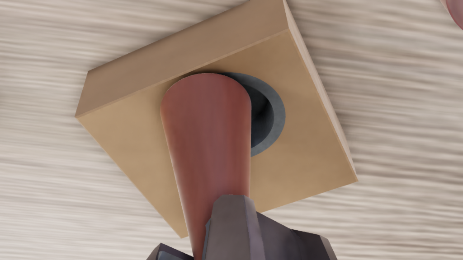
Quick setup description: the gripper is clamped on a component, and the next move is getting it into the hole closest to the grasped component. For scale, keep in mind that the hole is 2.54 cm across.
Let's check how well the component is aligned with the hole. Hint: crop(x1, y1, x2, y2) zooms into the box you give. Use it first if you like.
crop(90, 0, 350, 260)
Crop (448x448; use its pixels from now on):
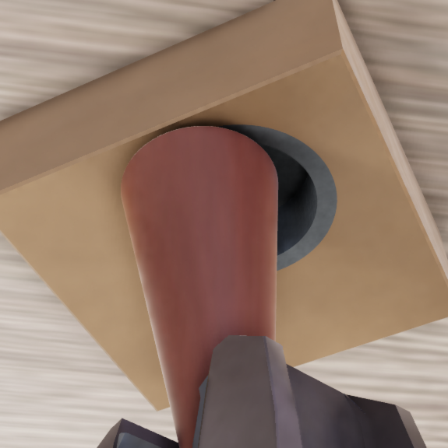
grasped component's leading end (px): (199, 187)
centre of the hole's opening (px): (237, 206)
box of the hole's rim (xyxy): [157, 141, 317, 264]
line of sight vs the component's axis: 40°
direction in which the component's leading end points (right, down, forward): [-0.10, -0.67, 0.73]
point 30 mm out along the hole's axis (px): (243, 349)
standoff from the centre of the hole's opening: 1 mm
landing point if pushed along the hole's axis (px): (199, 182)
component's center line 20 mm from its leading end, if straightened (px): (199, 278)

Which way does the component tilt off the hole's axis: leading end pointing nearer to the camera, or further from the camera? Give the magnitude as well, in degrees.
1° nearer

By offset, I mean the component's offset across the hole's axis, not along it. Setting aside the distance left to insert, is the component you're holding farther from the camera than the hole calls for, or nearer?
Nearer

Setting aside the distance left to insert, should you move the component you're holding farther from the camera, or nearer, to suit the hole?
Farther

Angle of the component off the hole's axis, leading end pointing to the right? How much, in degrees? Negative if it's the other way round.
-4

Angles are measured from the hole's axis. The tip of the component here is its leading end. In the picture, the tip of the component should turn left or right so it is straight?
right
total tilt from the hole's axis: 4°
